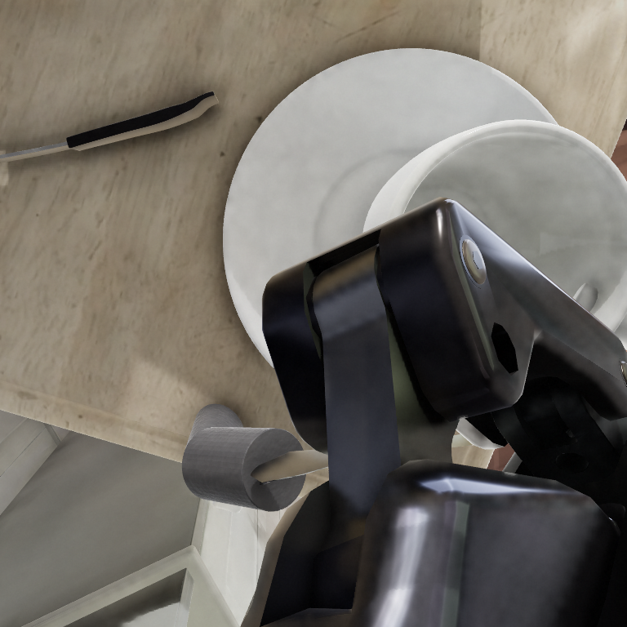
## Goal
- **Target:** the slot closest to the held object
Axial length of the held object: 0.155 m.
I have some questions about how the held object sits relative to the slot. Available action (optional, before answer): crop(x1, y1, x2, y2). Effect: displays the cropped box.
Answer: crop(180, 380, 370, 570)
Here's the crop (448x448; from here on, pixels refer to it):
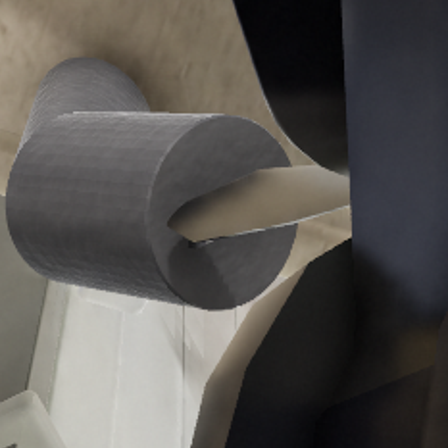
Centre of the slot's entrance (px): (226, 211)
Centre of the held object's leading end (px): (180, 212)
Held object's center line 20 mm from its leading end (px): (247, 202)
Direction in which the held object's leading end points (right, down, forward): [-0.60, 0.26, 0.76]
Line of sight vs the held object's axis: 32°
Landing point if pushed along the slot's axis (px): (169, 211)

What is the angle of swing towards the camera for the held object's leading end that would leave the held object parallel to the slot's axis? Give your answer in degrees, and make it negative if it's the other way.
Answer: 4

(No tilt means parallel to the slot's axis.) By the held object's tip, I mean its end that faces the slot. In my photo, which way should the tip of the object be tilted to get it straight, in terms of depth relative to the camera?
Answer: Toward the camera

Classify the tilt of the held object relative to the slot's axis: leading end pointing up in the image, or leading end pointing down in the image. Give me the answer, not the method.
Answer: Down

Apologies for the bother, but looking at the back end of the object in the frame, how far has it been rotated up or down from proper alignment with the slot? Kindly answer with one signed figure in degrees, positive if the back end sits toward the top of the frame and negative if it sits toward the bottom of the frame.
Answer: +7°

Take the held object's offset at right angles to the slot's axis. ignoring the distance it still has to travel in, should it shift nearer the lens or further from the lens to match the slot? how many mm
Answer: further from the lens, 12.2 mm

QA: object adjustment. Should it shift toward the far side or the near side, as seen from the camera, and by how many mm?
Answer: Far side, 12.2 mm
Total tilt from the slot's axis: 9°
